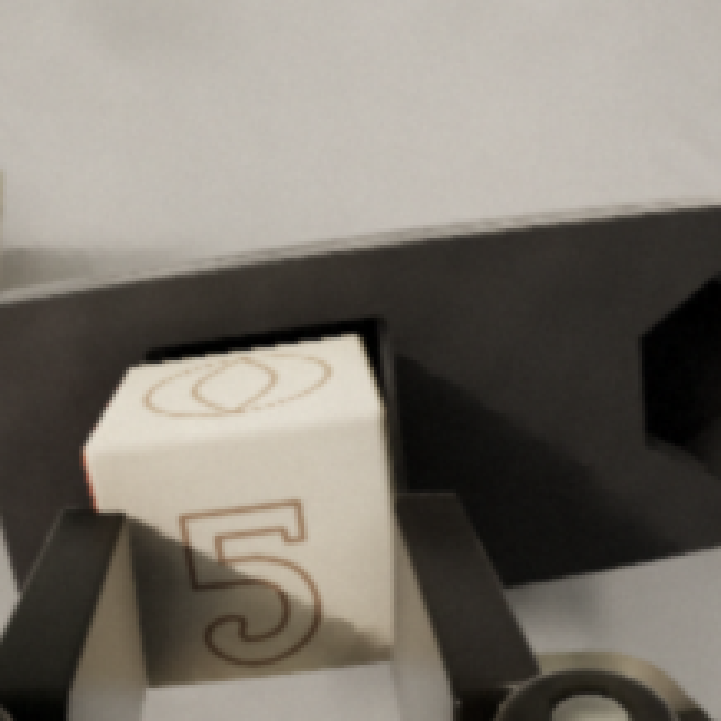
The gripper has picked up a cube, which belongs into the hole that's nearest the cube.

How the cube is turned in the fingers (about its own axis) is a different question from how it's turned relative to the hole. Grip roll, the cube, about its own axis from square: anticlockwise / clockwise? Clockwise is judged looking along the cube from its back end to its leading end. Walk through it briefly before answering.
Across its leading end, its midline runs from (149, 471) to (375, 440)
Square in the fingers, that would run from (147, 459) to (376, 451)
So it's rolled about 6° anticlockwise
So: Anticlockwise

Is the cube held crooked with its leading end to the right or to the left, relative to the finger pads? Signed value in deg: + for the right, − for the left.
1

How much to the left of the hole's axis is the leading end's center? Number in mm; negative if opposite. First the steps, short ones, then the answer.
Leading end at (261, 456), hole at (281, 447)
Gap along the axis ≈ 3.2 mm
Pushed straight in, it lands at (261, 449)
Its miss has a component of 19.7 px to the left
Scale that way ≈ 7.31 px/mm
Offset = 19.7 / 7.31 = 2.7 mm
So: 2.7

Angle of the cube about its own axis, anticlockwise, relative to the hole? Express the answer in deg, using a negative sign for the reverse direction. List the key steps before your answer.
Across its leading end, its midline runs from (149, 471) to (375, 440)
Matched to the hole, that would run from (149, 470) to (375, 440)
So it's rolled about 0°
So: 0

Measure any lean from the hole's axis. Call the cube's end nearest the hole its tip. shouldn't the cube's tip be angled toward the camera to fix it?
no

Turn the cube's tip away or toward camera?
away

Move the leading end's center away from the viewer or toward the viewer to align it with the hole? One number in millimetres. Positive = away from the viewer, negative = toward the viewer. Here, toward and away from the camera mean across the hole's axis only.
-0.4

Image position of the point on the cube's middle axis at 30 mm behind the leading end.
(253, 563)

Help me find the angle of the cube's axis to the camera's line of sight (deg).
22 degrees

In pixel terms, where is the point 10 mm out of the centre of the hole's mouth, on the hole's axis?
(281, 469)

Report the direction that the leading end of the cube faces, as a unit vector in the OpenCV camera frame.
[0.03, -0.29, 0.96]

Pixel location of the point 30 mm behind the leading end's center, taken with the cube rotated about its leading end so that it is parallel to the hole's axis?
(254, 542)
